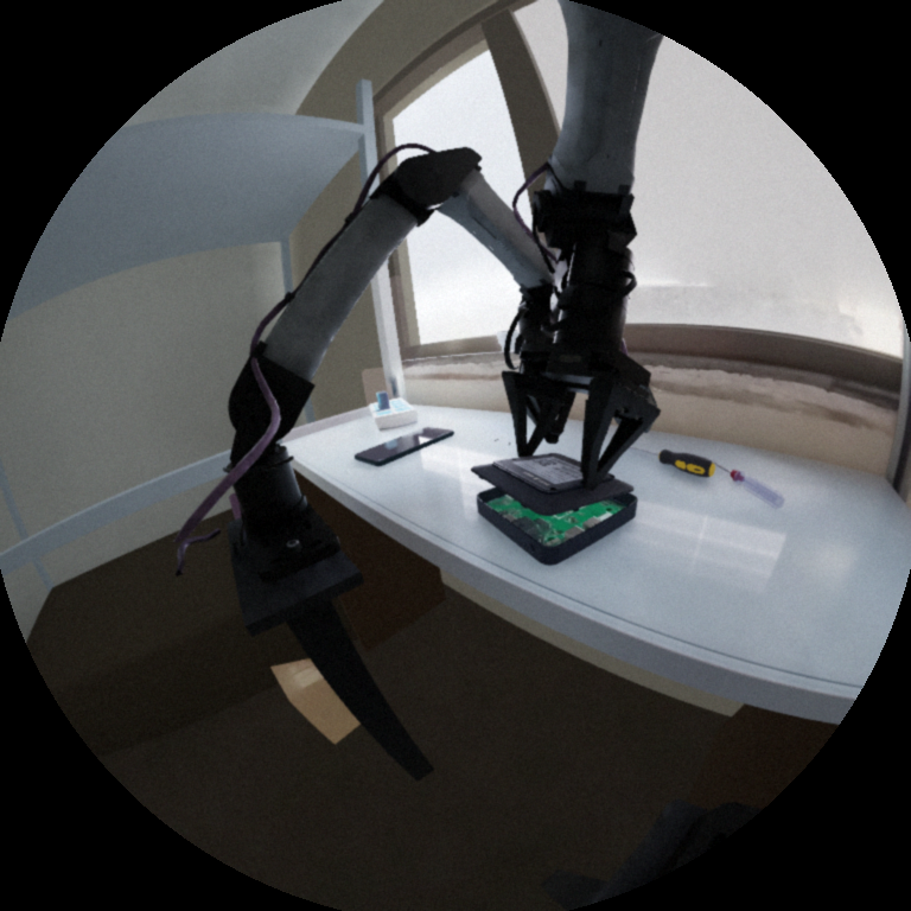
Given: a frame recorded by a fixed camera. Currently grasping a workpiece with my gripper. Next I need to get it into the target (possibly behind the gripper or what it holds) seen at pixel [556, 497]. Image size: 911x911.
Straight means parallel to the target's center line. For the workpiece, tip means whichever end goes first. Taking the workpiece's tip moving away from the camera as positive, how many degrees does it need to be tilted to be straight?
6°
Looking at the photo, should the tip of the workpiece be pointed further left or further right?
It should be pointed further right.
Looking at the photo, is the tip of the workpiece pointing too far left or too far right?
It's pointing too far left.
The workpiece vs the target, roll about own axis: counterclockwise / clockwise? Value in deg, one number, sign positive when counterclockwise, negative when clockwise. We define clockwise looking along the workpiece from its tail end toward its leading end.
-1
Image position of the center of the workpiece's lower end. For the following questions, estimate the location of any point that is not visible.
[551, 482]
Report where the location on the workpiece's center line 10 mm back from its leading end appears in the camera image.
[552, 471]
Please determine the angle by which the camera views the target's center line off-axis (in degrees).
62
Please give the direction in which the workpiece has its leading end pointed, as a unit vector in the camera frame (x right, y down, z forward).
[-0.02, 0.96, 0.28]
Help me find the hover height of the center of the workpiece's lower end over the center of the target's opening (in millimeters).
16
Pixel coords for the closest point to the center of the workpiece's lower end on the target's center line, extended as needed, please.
[556, 480]
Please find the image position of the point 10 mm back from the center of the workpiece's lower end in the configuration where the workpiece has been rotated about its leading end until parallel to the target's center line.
[551, 471]
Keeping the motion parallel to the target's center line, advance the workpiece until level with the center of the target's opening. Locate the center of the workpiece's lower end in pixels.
[551, 499]
